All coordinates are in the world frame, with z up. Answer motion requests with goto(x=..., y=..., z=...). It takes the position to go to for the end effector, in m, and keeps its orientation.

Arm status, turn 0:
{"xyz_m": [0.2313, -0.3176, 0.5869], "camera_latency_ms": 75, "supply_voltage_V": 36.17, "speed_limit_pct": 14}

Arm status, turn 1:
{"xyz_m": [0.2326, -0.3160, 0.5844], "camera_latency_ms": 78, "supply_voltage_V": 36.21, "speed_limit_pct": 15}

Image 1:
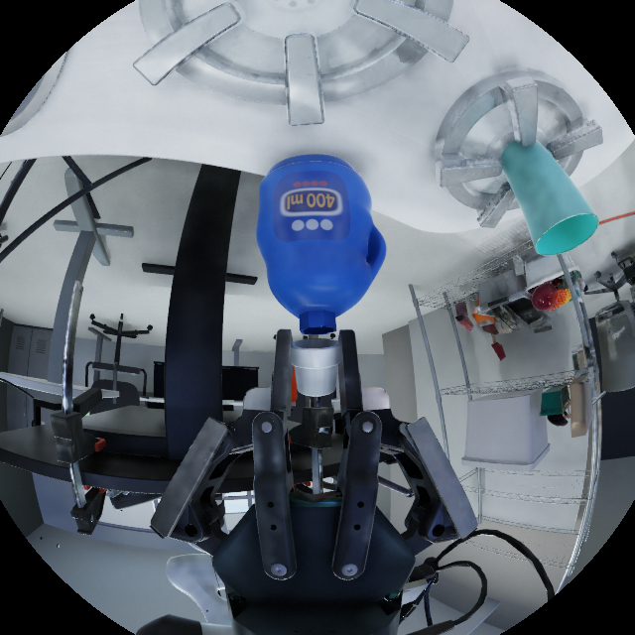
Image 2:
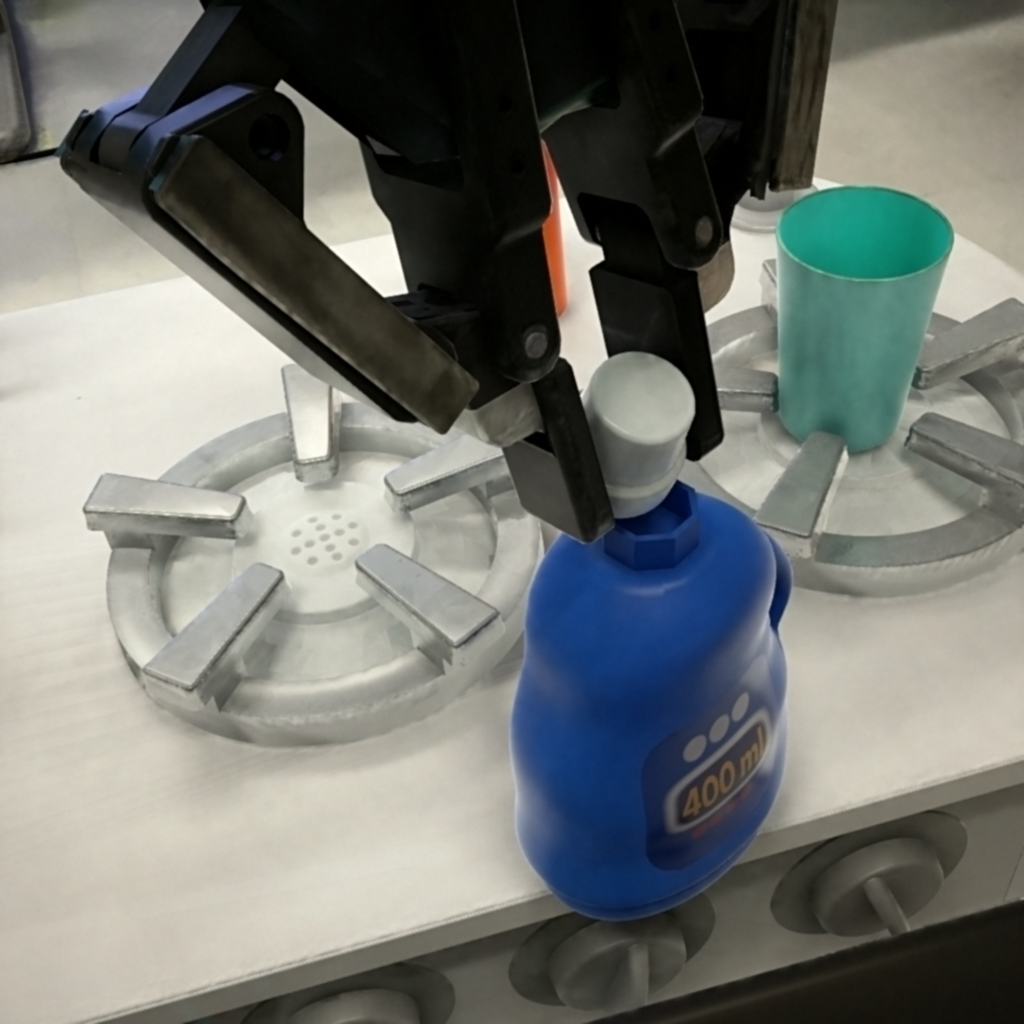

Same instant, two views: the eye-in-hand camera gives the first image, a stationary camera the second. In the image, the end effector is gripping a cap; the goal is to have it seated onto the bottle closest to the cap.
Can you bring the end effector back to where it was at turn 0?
goto(x=0.2313, y=-0.3176, z=0.5869)
